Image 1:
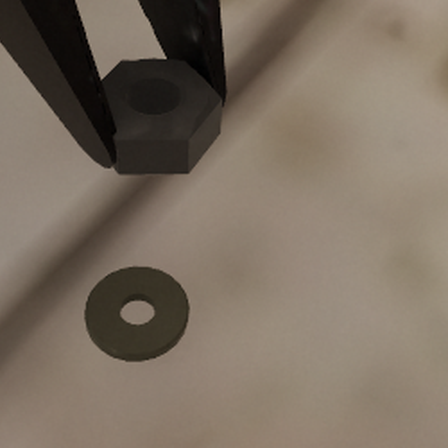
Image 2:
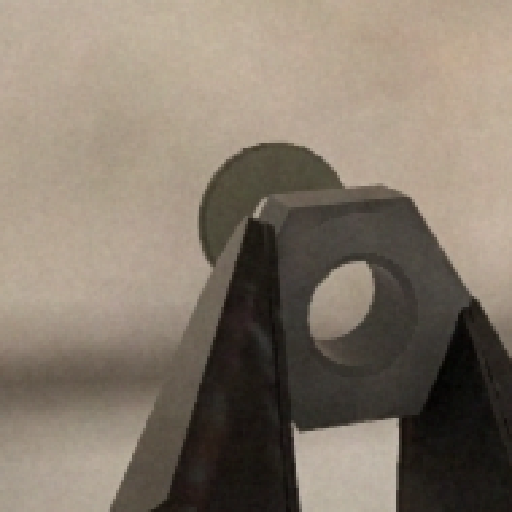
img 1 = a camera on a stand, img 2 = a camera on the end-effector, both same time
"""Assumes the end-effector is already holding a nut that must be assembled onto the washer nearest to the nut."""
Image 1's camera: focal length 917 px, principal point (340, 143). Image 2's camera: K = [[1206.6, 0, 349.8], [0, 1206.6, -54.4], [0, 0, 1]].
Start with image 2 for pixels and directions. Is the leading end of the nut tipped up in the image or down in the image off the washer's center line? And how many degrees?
6 deg up

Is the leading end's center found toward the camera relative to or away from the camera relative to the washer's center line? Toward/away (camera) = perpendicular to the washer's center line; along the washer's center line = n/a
Toward
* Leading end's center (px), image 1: (155, 137)
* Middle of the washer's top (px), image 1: (137, 308)
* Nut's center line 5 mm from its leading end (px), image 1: (154, 110)
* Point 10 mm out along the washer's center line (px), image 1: (138, 275)
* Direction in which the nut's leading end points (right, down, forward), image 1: [-0.12, 0.70, 0.70]
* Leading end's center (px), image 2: (327, 289)
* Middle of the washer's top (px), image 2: (278, 221)
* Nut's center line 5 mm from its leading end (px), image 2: (346, 305)
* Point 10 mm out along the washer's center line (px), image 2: (310, 228)
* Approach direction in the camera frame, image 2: [-0.35, 0.14, 0.92]
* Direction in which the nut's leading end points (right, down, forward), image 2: [-0.30, 0.05, 0.95]
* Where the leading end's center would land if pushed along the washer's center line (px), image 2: (214, 248)
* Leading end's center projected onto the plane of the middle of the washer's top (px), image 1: (149, 270)
